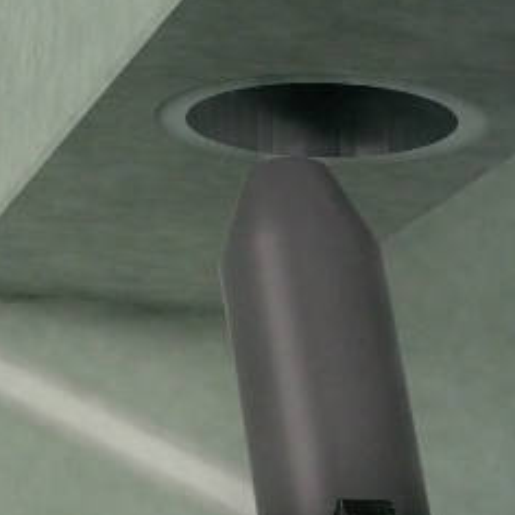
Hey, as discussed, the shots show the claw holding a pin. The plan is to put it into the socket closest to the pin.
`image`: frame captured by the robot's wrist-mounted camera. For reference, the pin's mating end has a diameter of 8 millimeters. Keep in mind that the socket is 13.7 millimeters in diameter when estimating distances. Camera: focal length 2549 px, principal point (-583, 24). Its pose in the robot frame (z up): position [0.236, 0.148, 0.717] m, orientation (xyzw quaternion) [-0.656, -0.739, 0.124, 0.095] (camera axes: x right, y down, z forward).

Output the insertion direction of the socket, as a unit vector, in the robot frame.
[-1.00, -0.01, 0.00]
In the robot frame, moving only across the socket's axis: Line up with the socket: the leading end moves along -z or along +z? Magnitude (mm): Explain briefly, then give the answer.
Move right ≈ 1.7 mm, along [-0.01, 0.96, 0.29]
Move farther from the camera ≈ 3.5 mm, along [0.00, 0.29, -0.96]
z: 1.7 × 0.29 + 3.5 × -0.96 = -2.9 mm
Final answer: 2.9 mm -z
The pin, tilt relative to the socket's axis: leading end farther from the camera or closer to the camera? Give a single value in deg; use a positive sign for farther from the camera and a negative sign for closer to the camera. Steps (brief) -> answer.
If it were straight, the pin would be seen about 74° from end-on
It's seen about 70° from end-on
Its back end leans 74 - 70 = 4° closer to the camera, so its leading end points farther from the camera
Final answer: 4
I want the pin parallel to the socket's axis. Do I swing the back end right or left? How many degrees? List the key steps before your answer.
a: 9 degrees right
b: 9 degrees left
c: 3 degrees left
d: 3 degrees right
Leading end at (284, 168)
10 mm back along its center line: (315, 353)
If it were straight, that would be at (282, 358)
The difference has a component of 33.3 px right
At about 20.94 px/mm, that's 33.3 / 20.94 = 1.6 mm
Its back end leans asin(1.6 / 10) = 9° that way, so its leading end points left
Final answer: b
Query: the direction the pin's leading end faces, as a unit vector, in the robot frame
[-0.98, -0.14, -0.13]
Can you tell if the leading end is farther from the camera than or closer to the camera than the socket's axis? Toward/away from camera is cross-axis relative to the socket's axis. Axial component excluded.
Closer
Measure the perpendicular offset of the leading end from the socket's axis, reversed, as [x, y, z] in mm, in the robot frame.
[0.0, 2.7, -2.9]
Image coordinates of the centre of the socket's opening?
(319, 121)
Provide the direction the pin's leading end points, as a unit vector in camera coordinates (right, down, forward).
[-0.01, -0.90, 0.43]
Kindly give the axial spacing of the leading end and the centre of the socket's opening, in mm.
3.7
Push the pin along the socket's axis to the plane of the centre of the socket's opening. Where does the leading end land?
(285, 101)
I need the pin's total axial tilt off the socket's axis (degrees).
10
